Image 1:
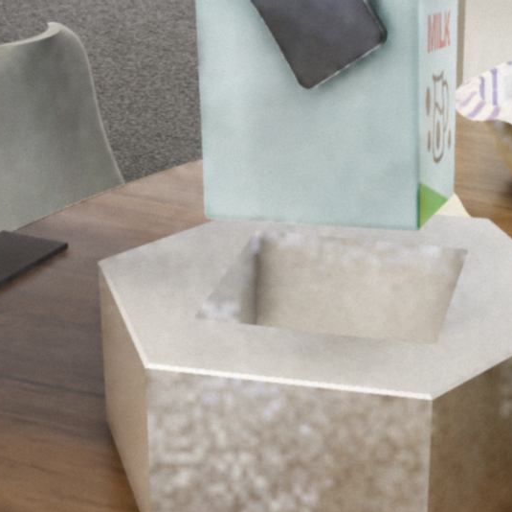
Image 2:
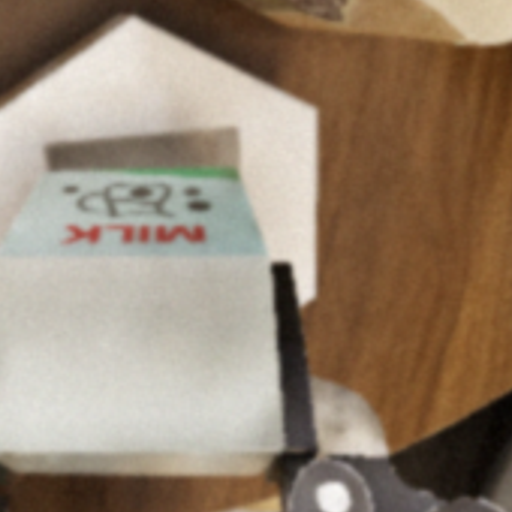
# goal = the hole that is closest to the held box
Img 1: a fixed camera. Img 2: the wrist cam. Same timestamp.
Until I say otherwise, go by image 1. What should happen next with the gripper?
Tilt the held box's back end 10° closer to the camera, pivoting on its leading end. Move the held box 4 mm closer to the camera. Then guide it straight in.

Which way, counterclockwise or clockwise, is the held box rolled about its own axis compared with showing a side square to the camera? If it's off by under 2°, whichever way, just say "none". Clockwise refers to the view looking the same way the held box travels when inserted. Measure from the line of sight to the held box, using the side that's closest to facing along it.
clockwise
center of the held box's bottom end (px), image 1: (334, 211)
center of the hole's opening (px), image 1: (338, 282)
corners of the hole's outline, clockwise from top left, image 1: (256, 230), (468, 249), (436, 345), (191, 319)
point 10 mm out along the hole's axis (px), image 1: (338, 243)
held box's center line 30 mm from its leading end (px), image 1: (334, 85)
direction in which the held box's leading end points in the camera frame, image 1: [0.01, 0.98, 0.22]
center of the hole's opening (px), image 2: (148, 225)
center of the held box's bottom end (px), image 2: (142, 253)
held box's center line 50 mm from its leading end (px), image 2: (133, 361)
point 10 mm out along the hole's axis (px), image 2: (153, 237)
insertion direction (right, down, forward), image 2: [-0.14, -0.26, 0.95]
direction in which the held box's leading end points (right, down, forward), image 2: [0.03, -0.33, 0.94]
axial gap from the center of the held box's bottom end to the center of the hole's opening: 17 mm
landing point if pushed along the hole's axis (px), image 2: (135, 233)
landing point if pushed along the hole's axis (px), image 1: (333, 275)

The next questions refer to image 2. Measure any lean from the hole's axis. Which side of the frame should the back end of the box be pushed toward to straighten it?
Right

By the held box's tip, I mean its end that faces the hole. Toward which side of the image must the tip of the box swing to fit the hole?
Left

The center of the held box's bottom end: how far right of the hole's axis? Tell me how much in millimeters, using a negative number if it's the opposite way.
-4

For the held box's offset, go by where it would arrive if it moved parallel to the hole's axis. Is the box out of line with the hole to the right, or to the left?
left
